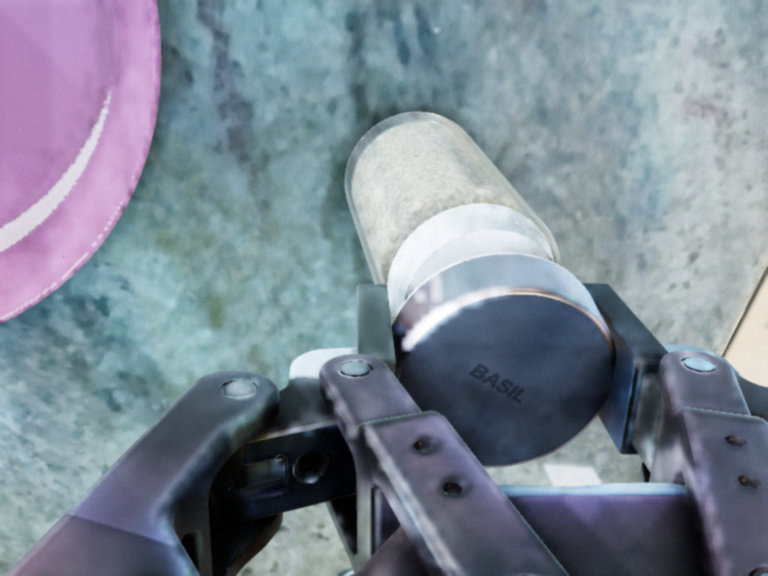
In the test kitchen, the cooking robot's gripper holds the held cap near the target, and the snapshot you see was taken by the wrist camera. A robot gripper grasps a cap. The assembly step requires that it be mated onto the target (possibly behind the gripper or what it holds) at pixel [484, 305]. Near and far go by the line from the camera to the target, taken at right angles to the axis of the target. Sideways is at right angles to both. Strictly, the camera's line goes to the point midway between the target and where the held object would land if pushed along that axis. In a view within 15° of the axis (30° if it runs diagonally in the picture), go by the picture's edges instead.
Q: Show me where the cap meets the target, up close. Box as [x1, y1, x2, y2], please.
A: [210, 110, 630, 530]
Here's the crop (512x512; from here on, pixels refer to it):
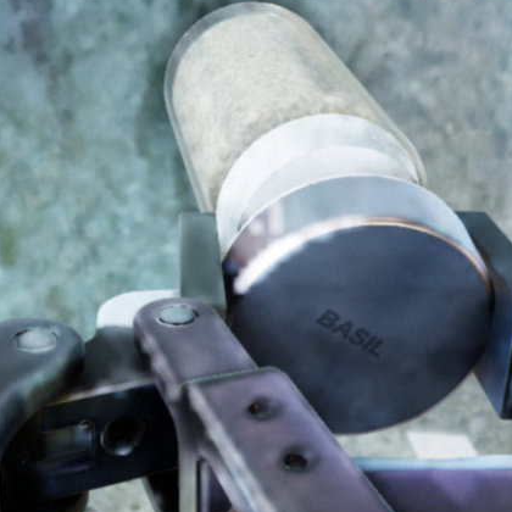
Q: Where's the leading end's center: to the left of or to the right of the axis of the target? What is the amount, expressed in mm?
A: left, 2.3 mm
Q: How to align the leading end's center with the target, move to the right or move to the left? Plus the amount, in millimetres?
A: right, 2.3 mm
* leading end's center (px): (344, 285)
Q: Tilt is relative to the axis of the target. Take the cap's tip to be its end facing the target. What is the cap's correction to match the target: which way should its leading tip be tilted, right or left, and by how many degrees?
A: Left, 4 degrees
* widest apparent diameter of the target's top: 216 px
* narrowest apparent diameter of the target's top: 177 px
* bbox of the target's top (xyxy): [227, 140, 436, 325]
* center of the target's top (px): (334, 238)
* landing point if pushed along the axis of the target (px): (322, 242)
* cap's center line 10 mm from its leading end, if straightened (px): (362, 320)
